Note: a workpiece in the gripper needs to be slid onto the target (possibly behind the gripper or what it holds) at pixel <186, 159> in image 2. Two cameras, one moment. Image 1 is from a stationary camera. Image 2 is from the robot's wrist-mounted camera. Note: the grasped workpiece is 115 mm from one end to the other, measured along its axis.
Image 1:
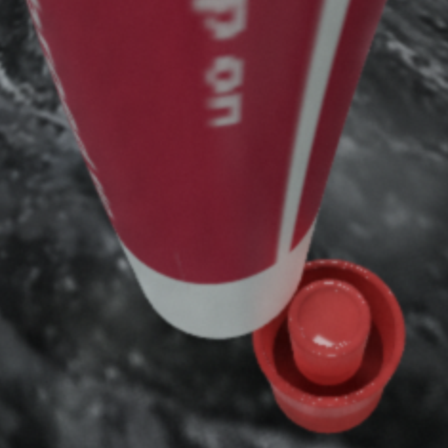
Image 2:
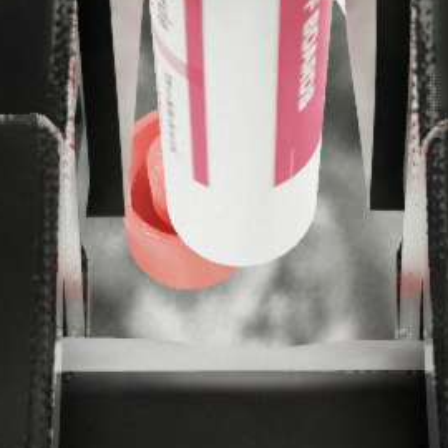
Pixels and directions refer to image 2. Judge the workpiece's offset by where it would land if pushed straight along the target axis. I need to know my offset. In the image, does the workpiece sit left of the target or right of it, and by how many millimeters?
Right of it, 6.4 mm
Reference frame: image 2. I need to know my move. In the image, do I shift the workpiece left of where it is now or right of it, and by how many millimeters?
Left of it, 6.4 mm
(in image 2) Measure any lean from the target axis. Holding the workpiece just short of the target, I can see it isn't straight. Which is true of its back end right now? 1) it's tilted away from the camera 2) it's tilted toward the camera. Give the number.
1
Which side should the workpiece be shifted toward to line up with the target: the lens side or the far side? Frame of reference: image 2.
the far side
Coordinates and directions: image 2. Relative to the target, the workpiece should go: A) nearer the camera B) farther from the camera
B
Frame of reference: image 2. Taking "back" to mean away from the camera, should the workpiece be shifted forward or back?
back
